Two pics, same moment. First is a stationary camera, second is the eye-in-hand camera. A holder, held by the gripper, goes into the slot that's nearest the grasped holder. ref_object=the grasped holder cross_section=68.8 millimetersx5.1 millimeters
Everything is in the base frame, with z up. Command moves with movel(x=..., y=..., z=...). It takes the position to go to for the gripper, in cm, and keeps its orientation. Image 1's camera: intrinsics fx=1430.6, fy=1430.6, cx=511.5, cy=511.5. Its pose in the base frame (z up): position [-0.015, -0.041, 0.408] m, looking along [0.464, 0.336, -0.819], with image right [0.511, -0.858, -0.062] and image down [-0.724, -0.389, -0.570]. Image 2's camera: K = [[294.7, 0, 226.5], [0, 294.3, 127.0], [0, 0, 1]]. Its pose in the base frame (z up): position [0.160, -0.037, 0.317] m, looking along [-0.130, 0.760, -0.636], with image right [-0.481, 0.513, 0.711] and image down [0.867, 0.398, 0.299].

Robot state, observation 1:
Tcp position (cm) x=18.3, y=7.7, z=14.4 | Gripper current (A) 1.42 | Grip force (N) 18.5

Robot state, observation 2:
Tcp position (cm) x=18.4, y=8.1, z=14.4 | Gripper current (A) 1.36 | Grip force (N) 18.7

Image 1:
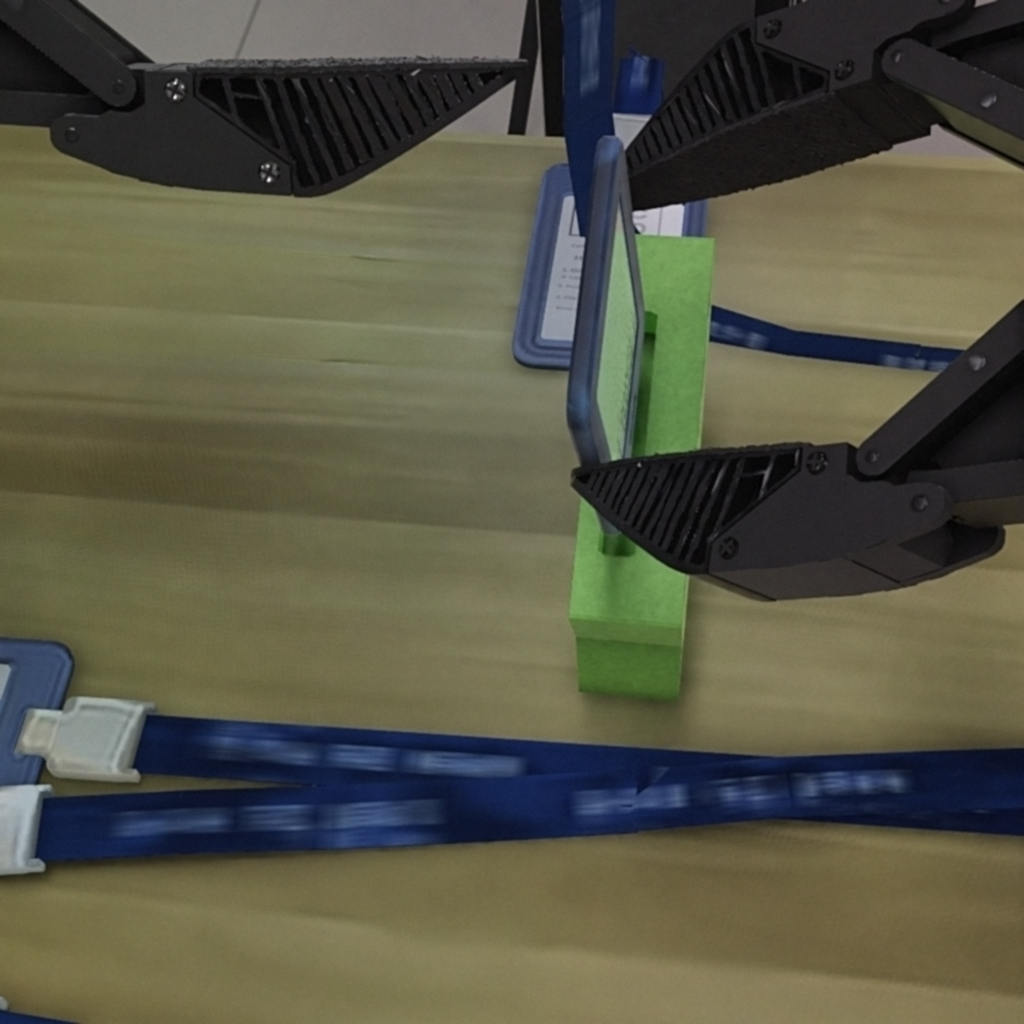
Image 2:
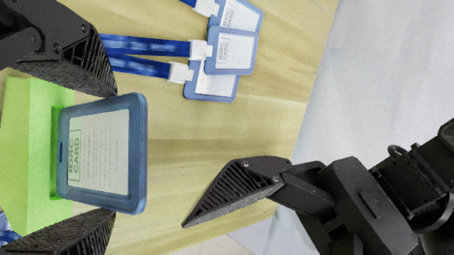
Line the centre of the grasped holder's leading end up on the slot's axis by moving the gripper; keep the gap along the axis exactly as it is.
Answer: movel(x=18.4, y=8.0, z=14.4)

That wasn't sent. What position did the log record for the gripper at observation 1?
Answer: x=18.3, y=7.7, z=14.4
